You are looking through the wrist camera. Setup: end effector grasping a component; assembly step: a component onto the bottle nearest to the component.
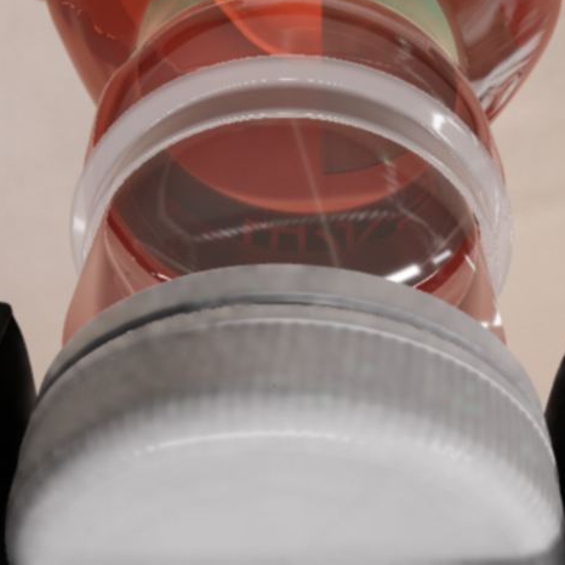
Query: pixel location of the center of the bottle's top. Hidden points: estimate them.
(282, 375)
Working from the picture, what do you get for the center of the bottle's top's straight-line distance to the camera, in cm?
6.9 cm
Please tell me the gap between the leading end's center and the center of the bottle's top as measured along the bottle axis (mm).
3.2 mm
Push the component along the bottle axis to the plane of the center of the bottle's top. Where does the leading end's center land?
(289, 418)
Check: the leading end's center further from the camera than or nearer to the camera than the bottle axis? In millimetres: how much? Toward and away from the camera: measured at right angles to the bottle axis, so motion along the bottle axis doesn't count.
further, 5.2 mm
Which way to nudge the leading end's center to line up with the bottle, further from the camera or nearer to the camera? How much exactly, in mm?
nearer, 5.2 mm
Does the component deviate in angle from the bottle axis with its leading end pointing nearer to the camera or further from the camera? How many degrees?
nearer, 1°
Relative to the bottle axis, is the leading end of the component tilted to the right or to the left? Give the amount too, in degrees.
0°
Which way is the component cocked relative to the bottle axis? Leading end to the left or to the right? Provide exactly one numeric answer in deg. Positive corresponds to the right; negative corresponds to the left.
0
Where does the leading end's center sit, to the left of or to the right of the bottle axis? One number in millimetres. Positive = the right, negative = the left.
0.7
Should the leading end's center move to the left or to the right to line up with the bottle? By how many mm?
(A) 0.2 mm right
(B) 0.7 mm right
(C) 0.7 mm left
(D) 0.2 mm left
C
